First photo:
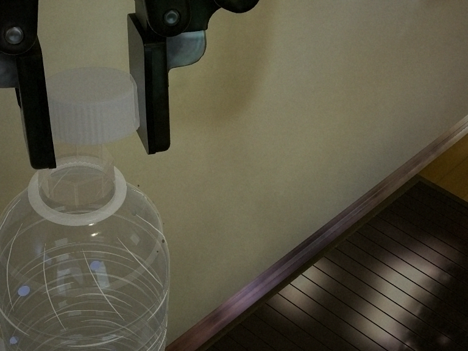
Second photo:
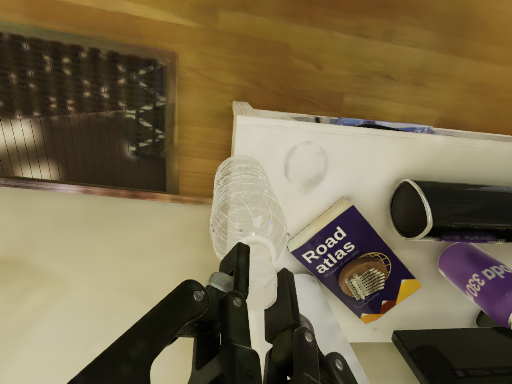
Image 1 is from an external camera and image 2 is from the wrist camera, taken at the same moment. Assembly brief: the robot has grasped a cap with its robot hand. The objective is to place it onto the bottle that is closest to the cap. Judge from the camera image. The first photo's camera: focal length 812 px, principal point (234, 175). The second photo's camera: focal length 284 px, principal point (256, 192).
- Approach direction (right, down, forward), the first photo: [-0.09, 0.72, 0.68]
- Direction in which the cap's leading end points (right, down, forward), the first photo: [-0.01, 0.87, 0.49]
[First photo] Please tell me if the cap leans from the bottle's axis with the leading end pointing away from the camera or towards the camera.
Towards
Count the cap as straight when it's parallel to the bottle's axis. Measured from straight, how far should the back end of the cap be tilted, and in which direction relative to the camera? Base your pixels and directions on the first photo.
15°, toward the camera
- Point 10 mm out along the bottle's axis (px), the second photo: (256, 277)
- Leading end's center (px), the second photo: (252, 277)
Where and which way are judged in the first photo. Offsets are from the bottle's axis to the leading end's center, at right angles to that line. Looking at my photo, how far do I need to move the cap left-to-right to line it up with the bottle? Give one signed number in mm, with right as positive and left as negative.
-5.8 mm
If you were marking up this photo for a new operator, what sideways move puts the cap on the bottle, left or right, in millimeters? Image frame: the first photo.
Left, 5.8 mm
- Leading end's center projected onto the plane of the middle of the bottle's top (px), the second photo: (250, 261)
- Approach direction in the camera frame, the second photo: [-0.10, -0.36, 0.93]
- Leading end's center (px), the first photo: (92, 123)
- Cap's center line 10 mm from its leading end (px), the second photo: (251, 291)
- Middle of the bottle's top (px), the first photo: (75, 160)
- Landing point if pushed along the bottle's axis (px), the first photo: (94, 162)
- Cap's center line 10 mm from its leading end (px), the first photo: (90, 93)
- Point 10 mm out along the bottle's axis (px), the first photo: (74, 136)
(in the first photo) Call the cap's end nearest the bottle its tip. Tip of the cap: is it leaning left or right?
Right.
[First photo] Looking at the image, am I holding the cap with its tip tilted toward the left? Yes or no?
No
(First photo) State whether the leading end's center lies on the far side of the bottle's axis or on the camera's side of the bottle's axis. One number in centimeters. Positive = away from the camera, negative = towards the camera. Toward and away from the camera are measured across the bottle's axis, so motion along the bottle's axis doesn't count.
-0.17
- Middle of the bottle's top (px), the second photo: (254, 267)
